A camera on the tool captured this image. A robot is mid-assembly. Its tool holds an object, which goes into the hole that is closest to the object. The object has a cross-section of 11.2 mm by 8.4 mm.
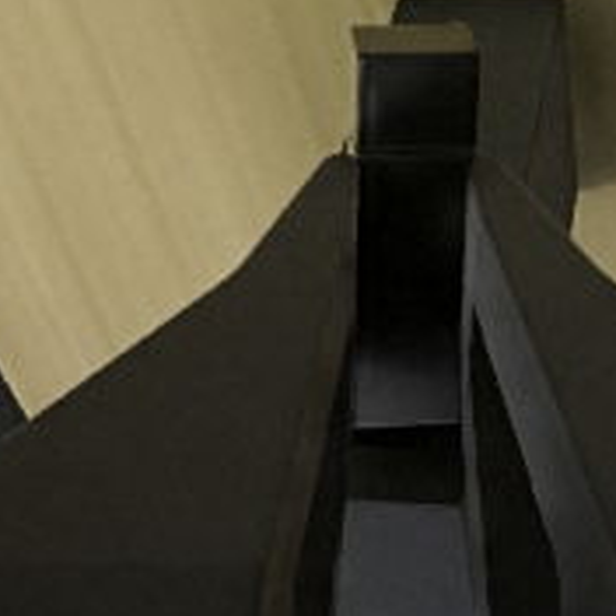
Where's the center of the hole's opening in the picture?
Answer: (363, 412)

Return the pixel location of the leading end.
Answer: (403, 404)

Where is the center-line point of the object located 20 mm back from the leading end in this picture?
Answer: (408, 222)

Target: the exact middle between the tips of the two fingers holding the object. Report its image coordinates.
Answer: (410, 211)

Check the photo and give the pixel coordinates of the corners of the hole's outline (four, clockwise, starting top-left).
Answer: (317, 378), (427, 383), (411, 449), (296, 443)

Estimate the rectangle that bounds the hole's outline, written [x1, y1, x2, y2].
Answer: [296, 378, 427, 449]

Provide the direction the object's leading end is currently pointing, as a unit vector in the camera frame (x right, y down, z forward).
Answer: [-0.04, 0.95, 0.32]

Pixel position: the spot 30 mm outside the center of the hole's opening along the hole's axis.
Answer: (322, 178)

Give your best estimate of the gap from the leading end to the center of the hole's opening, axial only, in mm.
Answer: 3.7

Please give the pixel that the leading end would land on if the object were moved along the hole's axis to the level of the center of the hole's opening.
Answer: (407, 431)

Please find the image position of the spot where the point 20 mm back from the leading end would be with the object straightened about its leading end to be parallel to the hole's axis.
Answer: (379, 248)

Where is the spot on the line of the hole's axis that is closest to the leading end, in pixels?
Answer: (358, 386)

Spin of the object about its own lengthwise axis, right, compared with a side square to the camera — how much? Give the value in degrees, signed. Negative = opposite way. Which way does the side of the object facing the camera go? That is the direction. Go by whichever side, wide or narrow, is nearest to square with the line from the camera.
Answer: 7

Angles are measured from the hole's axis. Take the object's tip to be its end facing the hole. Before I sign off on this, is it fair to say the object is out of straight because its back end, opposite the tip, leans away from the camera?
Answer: Yes

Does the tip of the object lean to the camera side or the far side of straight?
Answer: It leans to the camera side, by 11°.

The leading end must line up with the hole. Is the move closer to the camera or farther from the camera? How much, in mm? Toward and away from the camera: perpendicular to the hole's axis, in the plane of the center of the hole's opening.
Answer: 3.7 mm farther

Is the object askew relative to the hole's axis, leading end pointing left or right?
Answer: Left

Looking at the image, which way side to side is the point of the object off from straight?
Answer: Left

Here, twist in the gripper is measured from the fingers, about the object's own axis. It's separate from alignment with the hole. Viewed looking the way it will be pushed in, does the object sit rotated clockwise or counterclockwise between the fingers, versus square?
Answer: counterclockwise

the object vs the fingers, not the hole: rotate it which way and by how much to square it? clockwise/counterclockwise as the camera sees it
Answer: clockwise, 6°

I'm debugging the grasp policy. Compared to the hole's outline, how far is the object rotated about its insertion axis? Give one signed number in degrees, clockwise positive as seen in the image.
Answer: -18°

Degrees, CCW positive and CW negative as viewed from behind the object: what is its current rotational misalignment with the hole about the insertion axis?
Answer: 18°
